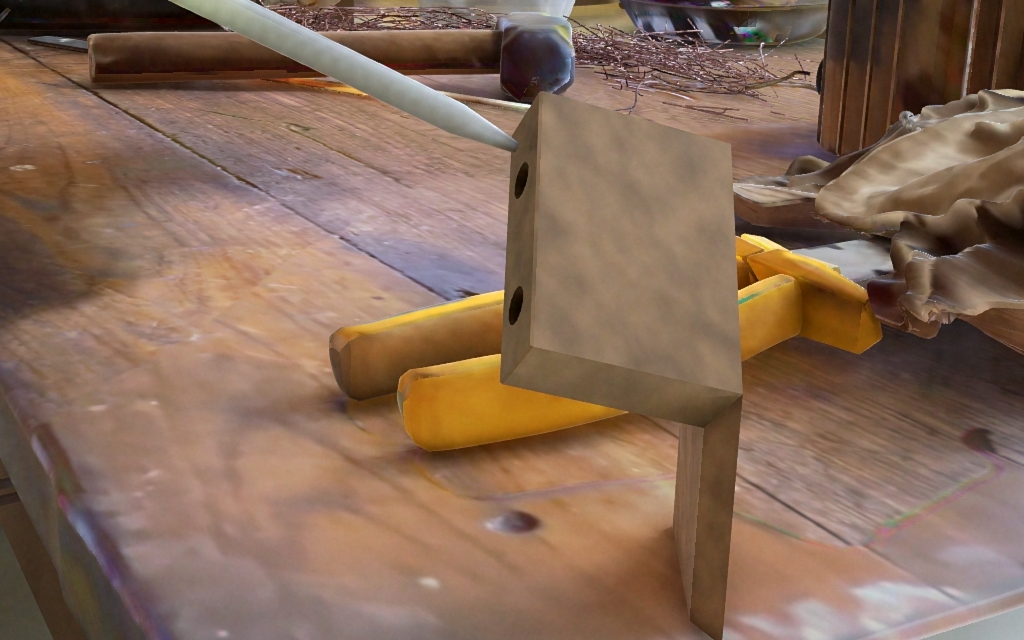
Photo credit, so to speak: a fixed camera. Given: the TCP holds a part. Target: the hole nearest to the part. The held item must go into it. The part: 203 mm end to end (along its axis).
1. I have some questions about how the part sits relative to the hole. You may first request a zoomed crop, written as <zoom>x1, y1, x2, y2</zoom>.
<zoom>400, 90, 570, 260</zoom>
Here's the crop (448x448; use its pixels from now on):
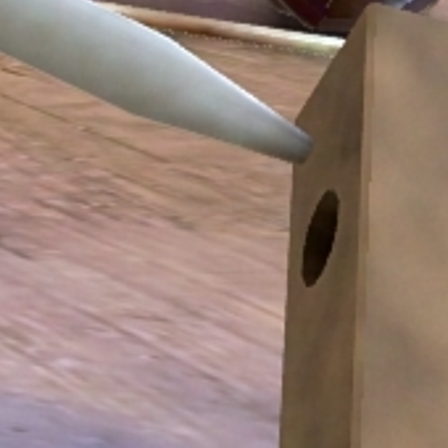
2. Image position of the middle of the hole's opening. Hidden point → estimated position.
(320, 237)
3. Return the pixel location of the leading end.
(306, 152)
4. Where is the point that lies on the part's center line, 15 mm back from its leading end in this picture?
(108, 56)
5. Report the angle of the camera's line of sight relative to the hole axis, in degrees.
74 degrees
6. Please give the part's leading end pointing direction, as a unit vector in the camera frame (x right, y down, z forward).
[0.85, 0.37, 0.36]
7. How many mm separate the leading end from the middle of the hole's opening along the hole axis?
2 mm
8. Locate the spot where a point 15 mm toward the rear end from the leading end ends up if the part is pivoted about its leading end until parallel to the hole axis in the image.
(91, 94)
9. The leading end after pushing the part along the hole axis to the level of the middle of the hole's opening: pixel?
(341, 161)
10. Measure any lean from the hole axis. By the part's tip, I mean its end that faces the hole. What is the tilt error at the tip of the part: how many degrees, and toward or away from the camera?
4° away from the camera
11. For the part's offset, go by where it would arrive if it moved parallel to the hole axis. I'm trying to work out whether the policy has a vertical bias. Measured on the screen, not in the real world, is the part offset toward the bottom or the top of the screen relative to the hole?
Top
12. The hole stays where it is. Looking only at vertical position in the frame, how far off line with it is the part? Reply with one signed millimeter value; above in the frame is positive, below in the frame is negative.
+5 mm
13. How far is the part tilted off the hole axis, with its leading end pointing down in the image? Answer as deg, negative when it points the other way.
10
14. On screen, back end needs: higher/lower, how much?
Lower, 10°
